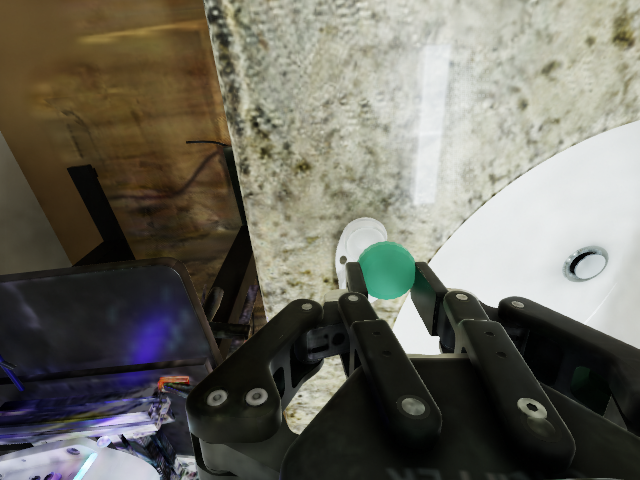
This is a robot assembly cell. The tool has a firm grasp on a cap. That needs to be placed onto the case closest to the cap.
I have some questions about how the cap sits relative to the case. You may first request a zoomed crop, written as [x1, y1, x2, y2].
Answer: [330, 210, 450, 330]
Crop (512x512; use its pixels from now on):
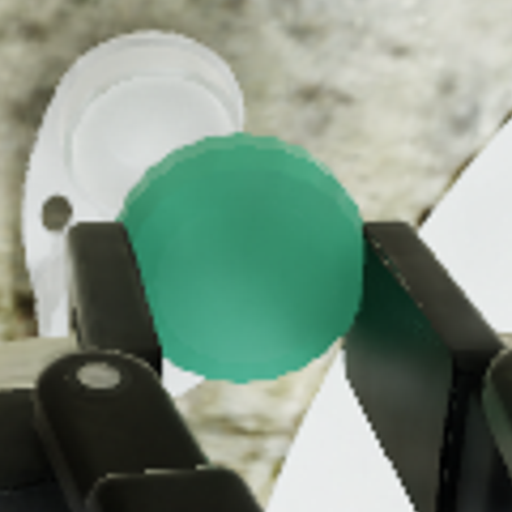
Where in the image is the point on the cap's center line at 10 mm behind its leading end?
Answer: (245, 282)
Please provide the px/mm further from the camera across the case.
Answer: 5.8
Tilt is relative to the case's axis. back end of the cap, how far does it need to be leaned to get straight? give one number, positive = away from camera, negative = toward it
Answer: +11°
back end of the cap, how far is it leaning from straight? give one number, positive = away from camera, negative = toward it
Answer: -11°
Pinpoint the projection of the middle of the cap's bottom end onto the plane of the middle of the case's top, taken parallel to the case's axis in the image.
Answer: (196, 137)
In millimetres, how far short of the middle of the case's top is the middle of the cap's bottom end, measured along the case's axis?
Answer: 29.8 mm
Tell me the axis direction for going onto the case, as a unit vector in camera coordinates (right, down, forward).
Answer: [-0.01, -0.47, 0.88]
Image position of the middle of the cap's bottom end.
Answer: (235, 249)
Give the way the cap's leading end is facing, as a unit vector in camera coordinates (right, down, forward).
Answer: [0.07, -0.31, 0.95]
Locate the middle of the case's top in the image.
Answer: (153, 148)
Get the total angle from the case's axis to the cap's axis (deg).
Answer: 11
